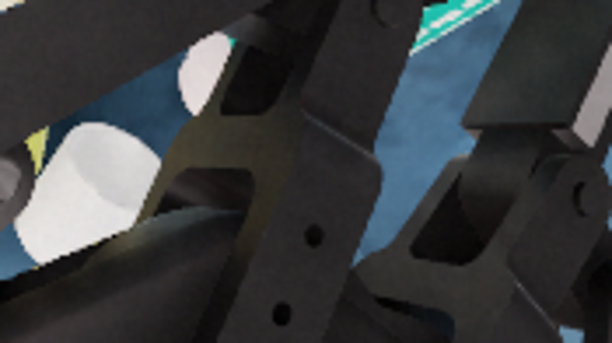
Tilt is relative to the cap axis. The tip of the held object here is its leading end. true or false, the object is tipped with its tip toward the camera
false

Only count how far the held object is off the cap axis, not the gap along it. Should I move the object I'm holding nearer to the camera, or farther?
I should move it farther.

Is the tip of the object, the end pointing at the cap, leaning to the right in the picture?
No

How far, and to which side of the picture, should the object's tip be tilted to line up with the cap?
15° to the right

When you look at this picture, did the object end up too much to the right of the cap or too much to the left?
right
